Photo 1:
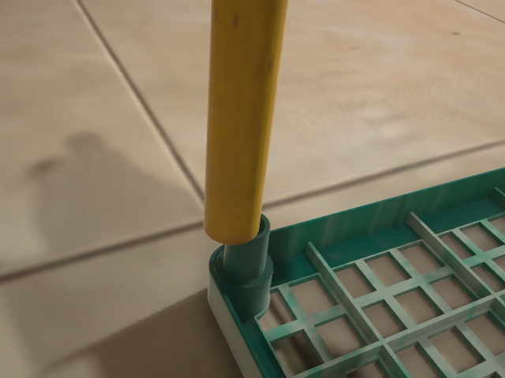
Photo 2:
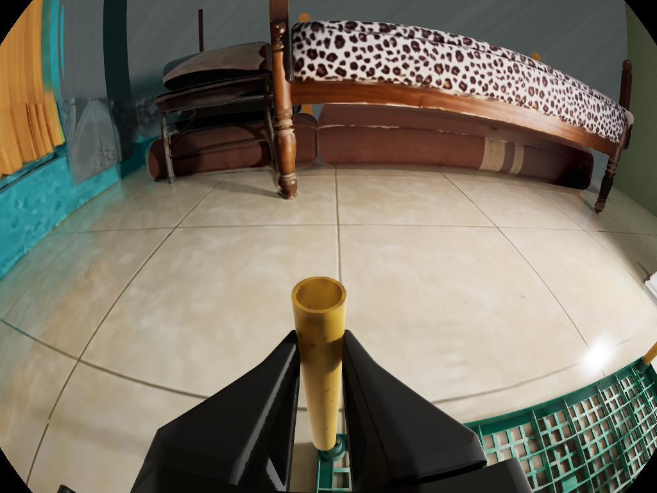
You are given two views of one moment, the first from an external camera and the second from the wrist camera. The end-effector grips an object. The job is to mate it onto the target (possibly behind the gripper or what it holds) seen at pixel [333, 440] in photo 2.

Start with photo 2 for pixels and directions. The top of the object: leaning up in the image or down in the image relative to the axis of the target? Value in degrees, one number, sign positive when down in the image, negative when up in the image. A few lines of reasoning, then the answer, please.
Leading end at [324, 440]
50 mm back along its center line: [323, 422]
If it were straight, that would be at [322, 424]
The difference has a component of 1.9 px up in the image
At about 1.24 px/mm, that's 1.9 / 1.24 = 1.5 mm
Its top leans asin(1.5 / 50) = 2° that way, so its leading end points down in the image
Answer: -2

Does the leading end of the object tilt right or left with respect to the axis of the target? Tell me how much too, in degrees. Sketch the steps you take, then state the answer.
Leading end at [324, 440]
50 mm back along its center line: [323, 422]
If it were straight, that would be at [322, 424]
The difference has a component of 0.9 px right
At about 1.41 px/mm, that's 0.9 / 1.41 = 0.6 mm
Its top leans asin(0.6 / 50) = 1° that way, so its leading end points left
Answer: 1° left

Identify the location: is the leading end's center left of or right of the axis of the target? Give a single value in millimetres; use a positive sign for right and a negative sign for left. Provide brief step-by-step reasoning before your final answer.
Leading end at [324, 440], target at [333, 440]
Gap along the axis ≈ 2.5 mm
Pushed straight on, it lands at [324, 441]
Its miss has a component of 8.6 px left
Scale that way ≈ 1.15 px/mm
Offset = 8.6 / 1.15 = 7.5 mm
Answer: -7.5
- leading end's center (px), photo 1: [231, 225]
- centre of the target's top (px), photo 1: [248, 224]
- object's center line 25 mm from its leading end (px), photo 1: [236, 167]
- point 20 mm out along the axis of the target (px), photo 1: [254, 181]
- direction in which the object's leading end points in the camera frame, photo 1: [-0.09, 0.79, 0.61]
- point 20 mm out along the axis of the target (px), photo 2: [333, 435]
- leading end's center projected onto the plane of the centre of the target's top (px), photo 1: [230, 230]

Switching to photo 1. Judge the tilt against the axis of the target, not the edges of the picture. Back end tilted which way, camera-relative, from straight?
Away from the camera.

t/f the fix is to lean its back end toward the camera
true
